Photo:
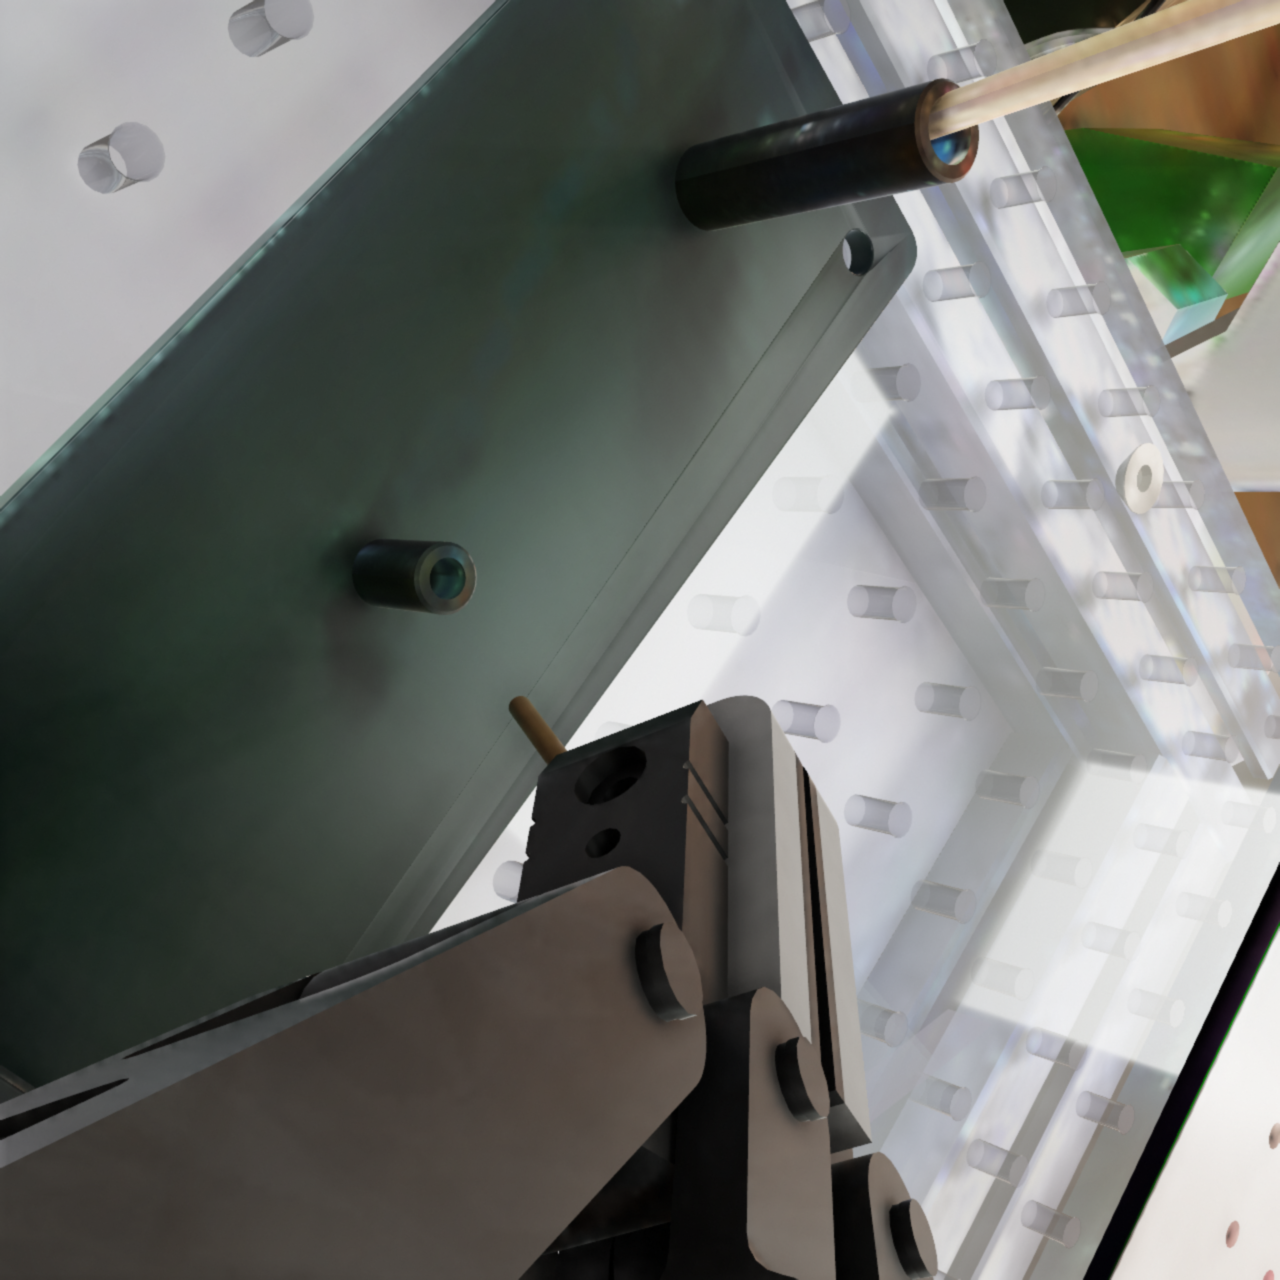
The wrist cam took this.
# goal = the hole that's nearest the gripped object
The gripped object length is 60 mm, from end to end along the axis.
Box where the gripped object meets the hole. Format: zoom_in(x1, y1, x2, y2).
zoom_in(220, 450, 720, 950)
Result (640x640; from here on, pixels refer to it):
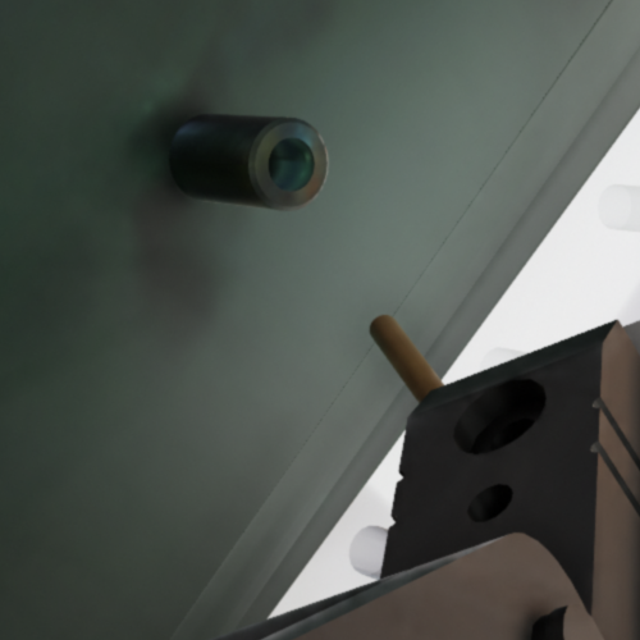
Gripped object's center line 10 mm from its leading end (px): (418, 375)
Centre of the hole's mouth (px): (291, 164)
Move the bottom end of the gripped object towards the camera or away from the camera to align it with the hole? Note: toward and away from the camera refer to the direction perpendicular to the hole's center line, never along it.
Towards
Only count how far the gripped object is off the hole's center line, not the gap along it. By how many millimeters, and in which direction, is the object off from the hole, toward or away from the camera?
8.3 mm away from the camera
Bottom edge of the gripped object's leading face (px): (378, 340)
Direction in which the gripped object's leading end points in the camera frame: [-0.36, -0.35, 0.86]
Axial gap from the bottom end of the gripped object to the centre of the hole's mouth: 4.8 mm
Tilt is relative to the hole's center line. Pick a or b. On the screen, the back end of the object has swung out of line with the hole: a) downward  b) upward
a
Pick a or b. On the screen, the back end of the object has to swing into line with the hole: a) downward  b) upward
b
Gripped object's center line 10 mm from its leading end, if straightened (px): (453, 340)
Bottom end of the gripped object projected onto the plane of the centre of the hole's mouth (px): (351, 321)
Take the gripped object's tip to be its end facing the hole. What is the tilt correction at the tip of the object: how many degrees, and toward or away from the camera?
15° toward the camera
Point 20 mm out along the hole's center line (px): (432, 176)
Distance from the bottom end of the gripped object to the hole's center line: 15.1 mm
